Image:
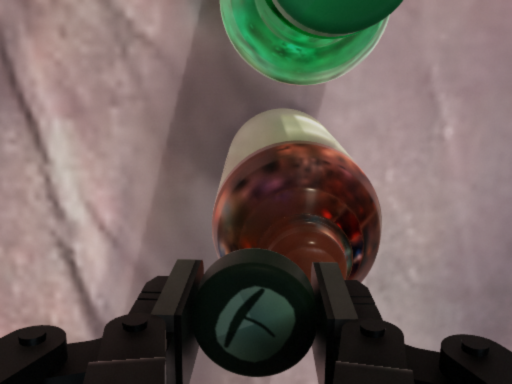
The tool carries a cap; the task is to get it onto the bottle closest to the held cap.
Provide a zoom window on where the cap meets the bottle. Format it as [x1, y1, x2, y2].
[130, 114, 400, 384]
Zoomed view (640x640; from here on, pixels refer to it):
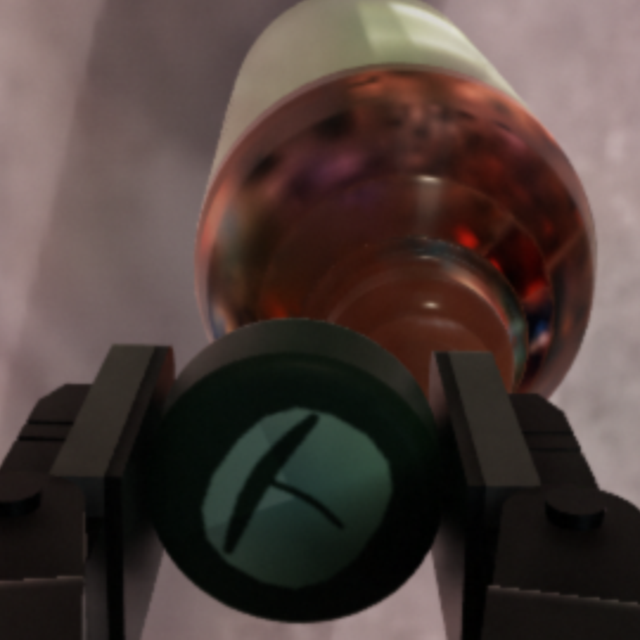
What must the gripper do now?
Swing the cap's rear end 4° further from the camera, pivoting on its leading end. Move the cap 14.9 mm to the right and 5.4 mm further from the camera. Then slide it straight on.
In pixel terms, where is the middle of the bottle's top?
(420, 389)
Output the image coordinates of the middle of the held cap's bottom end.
(300, 440)
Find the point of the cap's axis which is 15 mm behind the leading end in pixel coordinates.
(298, 498)
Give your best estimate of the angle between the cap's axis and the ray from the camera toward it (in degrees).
23°
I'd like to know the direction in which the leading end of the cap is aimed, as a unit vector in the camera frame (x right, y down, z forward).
[0.01, -0.20, 0.98]
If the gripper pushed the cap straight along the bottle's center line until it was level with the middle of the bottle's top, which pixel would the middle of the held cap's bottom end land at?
(301, 360)
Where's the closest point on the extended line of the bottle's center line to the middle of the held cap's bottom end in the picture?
(436, 473)
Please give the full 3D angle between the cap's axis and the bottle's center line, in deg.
4°
